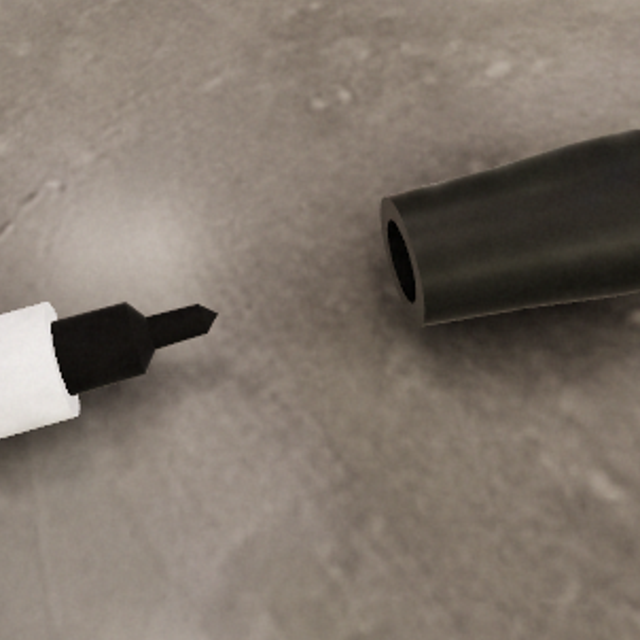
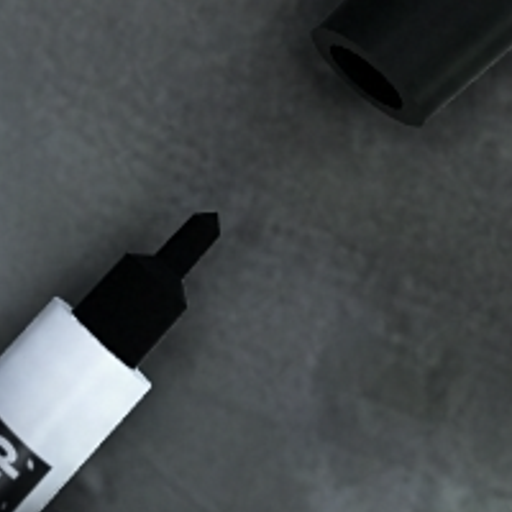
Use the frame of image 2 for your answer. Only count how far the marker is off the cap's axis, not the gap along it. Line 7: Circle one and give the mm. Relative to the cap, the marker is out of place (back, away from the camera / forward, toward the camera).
Back, away from the camera, 2.3 mm
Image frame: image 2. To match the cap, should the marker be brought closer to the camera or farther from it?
Closer
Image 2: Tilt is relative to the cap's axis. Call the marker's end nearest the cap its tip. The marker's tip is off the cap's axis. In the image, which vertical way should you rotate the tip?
Down
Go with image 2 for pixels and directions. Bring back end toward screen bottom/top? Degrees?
Toward screen top, 4°
